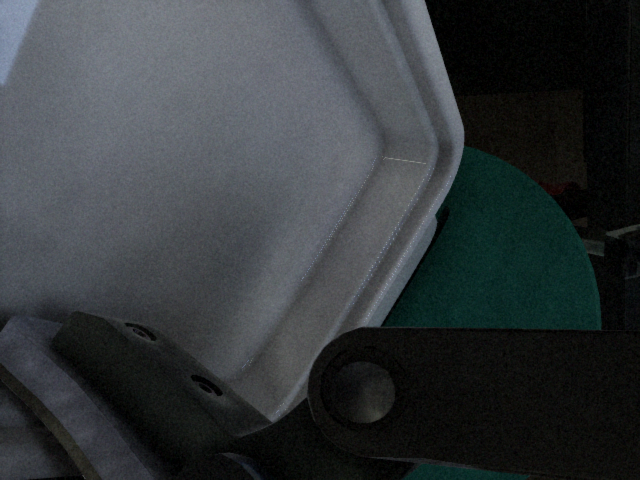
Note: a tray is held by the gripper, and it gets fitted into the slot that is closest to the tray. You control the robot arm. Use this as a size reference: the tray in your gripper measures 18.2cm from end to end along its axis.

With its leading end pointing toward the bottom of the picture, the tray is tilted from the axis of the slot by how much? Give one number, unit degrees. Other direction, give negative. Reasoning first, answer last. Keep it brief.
Leading end at [388, 309]
50 mm back along its center line: [324, 262]
If it were straight, that would be at [323, 259]
The difference has a component of 2.4 px toward the bottom of the picture
At about 4.37 px/mm, that's 2.4 / 4.37 = 0.5 mm
Its rear end leans asin(0.5 / 50) = 1° that way, so its leading end points toward the top of the picture
Answer: -1
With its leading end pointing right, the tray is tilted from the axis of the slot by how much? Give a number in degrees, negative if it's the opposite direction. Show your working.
Leading end at [388, 309]
50 mm back along its center line: [324, 262]
If it were straight, that would be at [323, 259]
The difference has a component of 1.0 px right
At about 4.29 px/mm, that's 1.0 / 4.29 = 0.2 mm
Its rear end leans asin(0.2 / 50) = 0° that way
Answer: 0
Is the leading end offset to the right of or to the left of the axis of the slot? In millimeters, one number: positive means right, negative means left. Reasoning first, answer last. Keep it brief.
Leading end at [388, 309], slot at [388, 308]
Gap along the axis ≈ 12.5 mm
Pushed straight in, it lands at [399, 317]
Its miss has a component of 10.5 px right
Scale that way ≈ 3.05 px/mm
Offset = 10.5 / 3.05 = 3.4 mm
Answer: 3.4
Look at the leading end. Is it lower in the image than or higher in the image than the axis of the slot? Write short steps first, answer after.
Leading end at [388, 309], slot at [388, 308]
Gap along the axis ≈ 12.5 mm
Pushed straight in, it lands at [399, 317]
Its miss has a component of 10.3 px toward the bottom of the picture
Scale that way ≈ 3.09 px/mm
Offset = 10.3 / 3.09 = 3.3 mm
Answer: Lower
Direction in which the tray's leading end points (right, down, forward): [0.39, 0.32, 0.87]
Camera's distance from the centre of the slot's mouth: 17.7 cm
